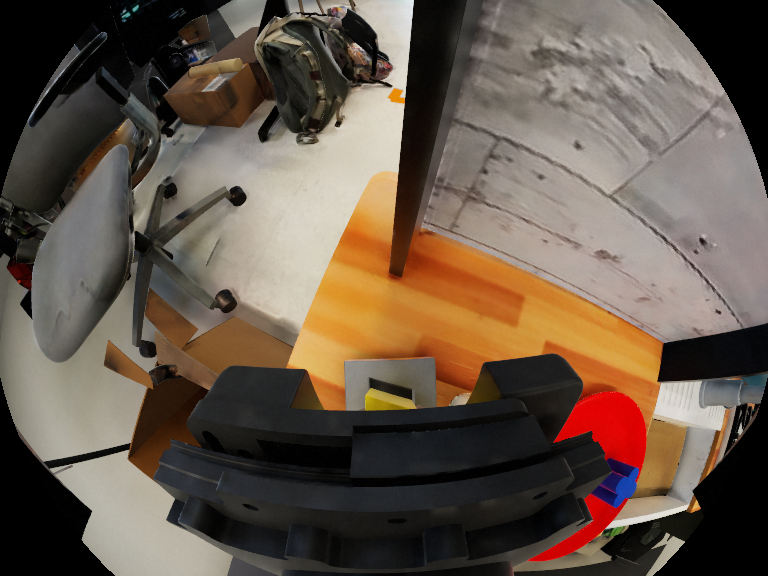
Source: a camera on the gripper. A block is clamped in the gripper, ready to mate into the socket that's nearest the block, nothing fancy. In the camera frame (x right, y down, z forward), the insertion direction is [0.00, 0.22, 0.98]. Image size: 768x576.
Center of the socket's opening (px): [392, 414]
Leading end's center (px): [392, 422]
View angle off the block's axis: 13°
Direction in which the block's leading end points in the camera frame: [0.02, 0.27, 0.96]
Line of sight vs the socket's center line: 14°
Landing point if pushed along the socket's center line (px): [392, 421]
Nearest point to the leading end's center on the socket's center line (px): [392, 414]
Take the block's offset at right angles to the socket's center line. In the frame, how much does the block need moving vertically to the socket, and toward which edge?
5.3 mm, toward the top edge
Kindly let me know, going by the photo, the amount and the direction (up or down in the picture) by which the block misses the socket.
Down, 5.3 mm
